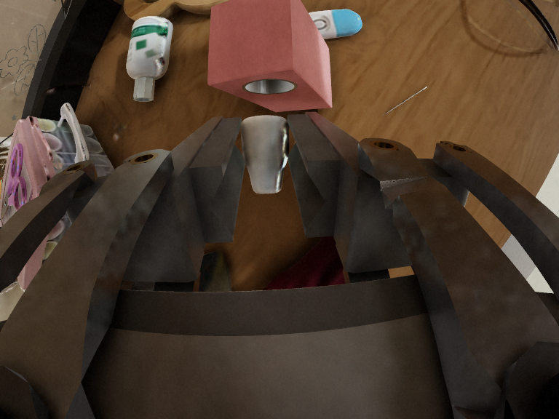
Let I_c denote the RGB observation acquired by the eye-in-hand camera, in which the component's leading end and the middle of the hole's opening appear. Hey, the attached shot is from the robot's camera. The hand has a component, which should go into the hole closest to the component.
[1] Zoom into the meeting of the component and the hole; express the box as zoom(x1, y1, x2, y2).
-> zoom(150, 20, 350, 220)
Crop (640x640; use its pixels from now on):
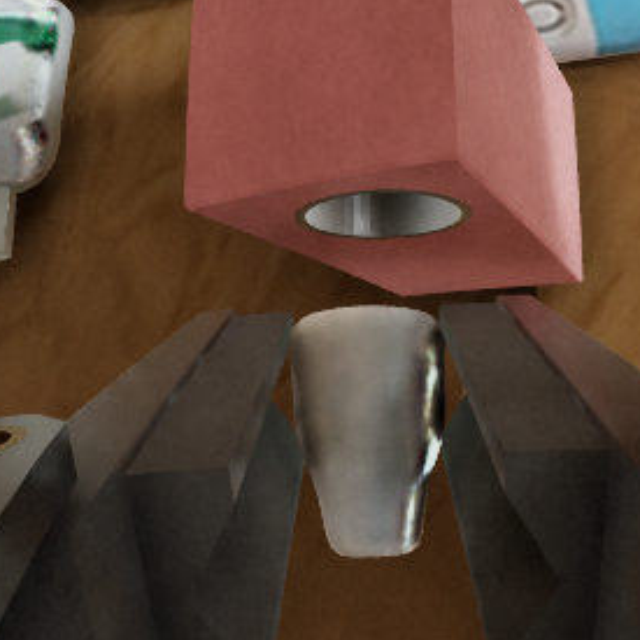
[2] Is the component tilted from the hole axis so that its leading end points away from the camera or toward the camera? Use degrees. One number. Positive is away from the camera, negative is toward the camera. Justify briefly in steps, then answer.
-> If it were straight, the component would be seen about 80° from end-on
It's seen about 76° from end-on
Its rear end leans 80 - 76 = 4° toward the camera, so its leading end points away from the camera
Answer: 4
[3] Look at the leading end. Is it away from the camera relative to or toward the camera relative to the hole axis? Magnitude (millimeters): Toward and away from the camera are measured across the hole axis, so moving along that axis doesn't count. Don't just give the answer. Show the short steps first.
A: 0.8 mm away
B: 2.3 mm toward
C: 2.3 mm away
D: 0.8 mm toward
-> Leading end at [366, 321], hole at [383, 216]
Gap along the axis ≈ 14.9 mm
Pushed straight in, it lands at [364, 211]
Its miss has a component of 5.0 px toward the camera
Scale that way ≈ 2.16 px/mm
Offset = 5.0 / 2.16 = 2.3 mm
Answer: B
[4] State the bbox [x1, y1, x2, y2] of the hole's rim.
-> [305, 192, 461, 236]
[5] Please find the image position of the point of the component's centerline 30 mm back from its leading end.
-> [371, 553]
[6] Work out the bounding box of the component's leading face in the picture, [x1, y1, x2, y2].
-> [290, 302, 441, 337]
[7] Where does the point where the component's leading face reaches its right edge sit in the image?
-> [442, 320]
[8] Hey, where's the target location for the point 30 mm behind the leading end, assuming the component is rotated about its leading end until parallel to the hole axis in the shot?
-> [371, 552]
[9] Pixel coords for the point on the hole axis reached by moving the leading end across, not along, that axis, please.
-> [385, 323]
